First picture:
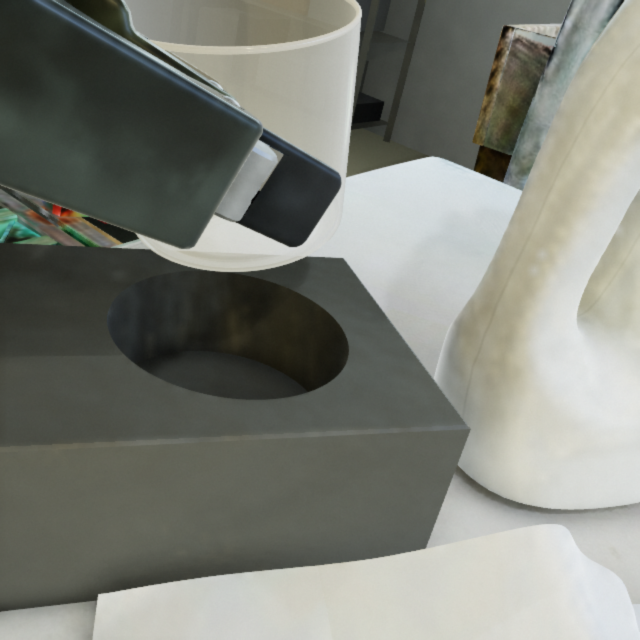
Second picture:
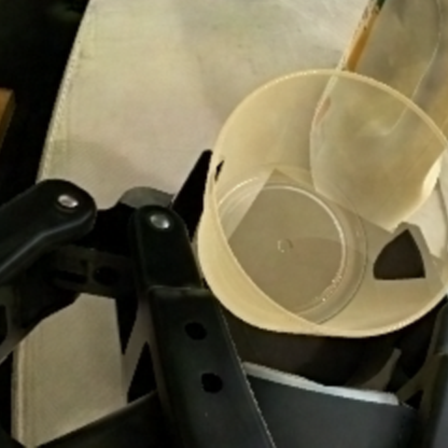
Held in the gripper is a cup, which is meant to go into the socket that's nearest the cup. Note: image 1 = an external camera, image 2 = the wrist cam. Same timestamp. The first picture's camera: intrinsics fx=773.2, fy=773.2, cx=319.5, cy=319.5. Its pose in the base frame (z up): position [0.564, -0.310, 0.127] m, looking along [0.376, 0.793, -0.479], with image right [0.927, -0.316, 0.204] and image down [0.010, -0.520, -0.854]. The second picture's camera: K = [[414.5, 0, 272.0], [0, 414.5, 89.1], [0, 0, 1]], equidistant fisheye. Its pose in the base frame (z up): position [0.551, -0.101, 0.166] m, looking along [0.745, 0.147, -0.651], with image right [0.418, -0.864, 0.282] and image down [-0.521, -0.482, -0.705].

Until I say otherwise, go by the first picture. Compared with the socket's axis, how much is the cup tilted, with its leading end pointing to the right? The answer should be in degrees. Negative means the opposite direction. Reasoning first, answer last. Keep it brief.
Leading end at (237, 220)
50 mm back along its center line: (230, 46)
If it were straight, that would be at (267, 43)
The difference has a component of 35.8 px to the left
At about 3.97 px/mm, that's 35.8 / 3.97 = 9.0 mm
Its rear end leans asin(9.0 / 50) = 10° that way, so its leading end points to the right
=> 10
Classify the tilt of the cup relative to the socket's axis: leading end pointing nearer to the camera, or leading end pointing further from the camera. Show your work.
If it were straight, the cup would be seen about 67° from end-on
It's seen about 60° from end-on
Its rear end leans 67 - 60 = 7° nearer to the camera, so its leading end points further from the camera
=> Further
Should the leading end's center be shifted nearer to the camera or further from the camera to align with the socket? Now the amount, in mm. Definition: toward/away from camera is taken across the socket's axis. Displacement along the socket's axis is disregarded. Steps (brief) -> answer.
The first picture: leading end at (237, 220), socket at (231, 327)
The second picture: leading end at (283, 246), socket at (325, 311)
Let g be the gap along the axis, d the offset away from the first picture's camera, and s the offset to the right in the first picture
s ≈ -3.2 mm
In the first picture it looks 30.6 mm out along the axis: 0.86 g + 0.51 d = 30.6
In the second picture it looks -26.9 mm across the axis (down is positive): -0.98 d - 0.18 s = -26.9
Solving: g = 19.0 mm, d = 28.0 mm
=> Nearer, 28.0 mm
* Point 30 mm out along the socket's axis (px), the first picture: (249, 226)
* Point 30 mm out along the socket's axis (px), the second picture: (361, 284)
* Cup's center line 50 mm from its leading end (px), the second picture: (339, 202)
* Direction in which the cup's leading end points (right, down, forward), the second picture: [-0.25, 0.55, 0.80]
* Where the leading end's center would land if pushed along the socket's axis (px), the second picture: (268, 266)
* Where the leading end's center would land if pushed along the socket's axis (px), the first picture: (228, 278)
